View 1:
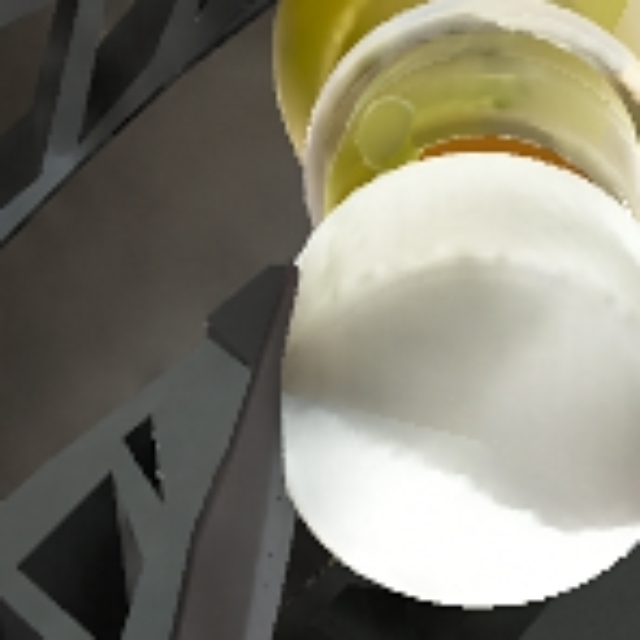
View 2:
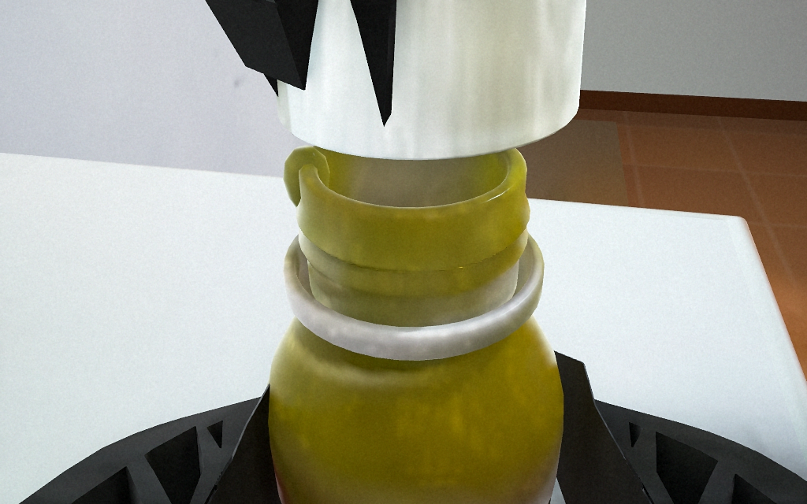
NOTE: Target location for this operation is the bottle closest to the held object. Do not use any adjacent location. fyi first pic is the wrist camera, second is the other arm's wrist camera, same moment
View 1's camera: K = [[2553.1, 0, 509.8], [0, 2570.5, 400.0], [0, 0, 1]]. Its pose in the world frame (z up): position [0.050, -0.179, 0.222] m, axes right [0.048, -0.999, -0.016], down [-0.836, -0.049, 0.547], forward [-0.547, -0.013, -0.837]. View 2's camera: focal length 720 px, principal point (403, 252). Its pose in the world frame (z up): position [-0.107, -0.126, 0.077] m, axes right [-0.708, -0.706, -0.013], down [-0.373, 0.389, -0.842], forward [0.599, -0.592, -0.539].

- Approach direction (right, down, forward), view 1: [0.02, -0.55, 0.84]
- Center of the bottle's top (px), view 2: (404, 155)

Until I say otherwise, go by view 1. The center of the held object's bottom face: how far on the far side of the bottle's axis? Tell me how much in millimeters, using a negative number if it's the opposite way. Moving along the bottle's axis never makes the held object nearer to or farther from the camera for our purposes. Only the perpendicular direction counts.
3

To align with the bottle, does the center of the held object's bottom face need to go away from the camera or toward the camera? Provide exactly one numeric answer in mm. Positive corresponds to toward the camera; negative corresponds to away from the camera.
3

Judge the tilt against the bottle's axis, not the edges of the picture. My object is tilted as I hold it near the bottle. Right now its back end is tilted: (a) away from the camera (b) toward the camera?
b

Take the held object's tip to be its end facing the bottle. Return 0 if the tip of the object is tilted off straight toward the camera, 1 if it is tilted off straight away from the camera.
1
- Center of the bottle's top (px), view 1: (478, 254)
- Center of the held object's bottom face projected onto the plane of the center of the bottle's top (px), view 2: (426, 162)
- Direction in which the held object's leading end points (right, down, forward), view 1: [0.00, -0.50, 0.86]
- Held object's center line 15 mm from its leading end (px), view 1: (479, 429)

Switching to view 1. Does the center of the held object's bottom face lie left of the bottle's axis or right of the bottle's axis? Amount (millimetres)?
0 mm
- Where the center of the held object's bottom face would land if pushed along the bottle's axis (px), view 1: (482, 287)
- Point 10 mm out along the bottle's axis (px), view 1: (474, 319)
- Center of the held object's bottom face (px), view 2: (427, 104)

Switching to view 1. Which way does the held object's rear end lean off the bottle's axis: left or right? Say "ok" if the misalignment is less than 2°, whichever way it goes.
ok
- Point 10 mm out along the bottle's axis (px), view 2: (403, 69)
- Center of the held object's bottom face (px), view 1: (480, 331)

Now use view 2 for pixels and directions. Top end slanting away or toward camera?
away

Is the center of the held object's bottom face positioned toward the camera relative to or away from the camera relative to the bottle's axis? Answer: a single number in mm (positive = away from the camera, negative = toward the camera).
-2

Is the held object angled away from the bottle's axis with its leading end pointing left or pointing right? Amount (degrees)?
Right, 1.5°

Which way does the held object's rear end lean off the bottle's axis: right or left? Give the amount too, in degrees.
Left, 1.5°
